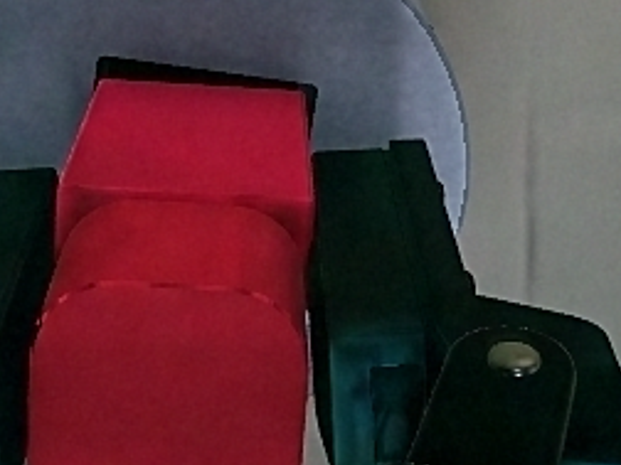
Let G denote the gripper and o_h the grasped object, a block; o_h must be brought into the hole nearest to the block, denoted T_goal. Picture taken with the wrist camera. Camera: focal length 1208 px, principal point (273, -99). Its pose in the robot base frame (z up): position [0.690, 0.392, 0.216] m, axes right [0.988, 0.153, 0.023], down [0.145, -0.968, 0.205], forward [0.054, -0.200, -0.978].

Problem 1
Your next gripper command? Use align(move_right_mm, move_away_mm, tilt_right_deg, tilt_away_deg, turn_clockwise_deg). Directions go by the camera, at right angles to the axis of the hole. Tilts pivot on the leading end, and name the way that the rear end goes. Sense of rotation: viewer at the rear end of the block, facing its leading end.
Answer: align(-0.6, -0.2, 1, 1, 5)
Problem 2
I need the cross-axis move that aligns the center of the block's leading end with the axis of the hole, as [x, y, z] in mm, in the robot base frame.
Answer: [-0.6, 0.2, 0.0]
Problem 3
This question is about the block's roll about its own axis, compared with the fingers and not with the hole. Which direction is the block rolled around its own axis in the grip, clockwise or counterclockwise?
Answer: Clockwise
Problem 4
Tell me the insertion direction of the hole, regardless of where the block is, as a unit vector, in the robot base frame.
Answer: [0.00, 0.00, -1.00]
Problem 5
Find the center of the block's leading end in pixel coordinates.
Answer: (196, 183)
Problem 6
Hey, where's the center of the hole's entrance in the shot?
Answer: (193, 175)
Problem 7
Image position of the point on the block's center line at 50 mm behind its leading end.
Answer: (172, 367)
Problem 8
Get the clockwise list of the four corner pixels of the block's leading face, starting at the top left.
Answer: (98, 77), (305, 90), (290, 285), (90, 273)
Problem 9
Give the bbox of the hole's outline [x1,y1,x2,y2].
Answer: [70, 54, 318, 289]
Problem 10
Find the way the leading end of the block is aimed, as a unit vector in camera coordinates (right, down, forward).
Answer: [-0.01, -0.18, 0.98]
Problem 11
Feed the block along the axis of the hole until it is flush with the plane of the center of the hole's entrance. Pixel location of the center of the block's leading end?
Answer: (196, 176)
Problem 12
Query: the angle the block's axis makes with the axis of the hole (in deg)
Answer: 2 degrees
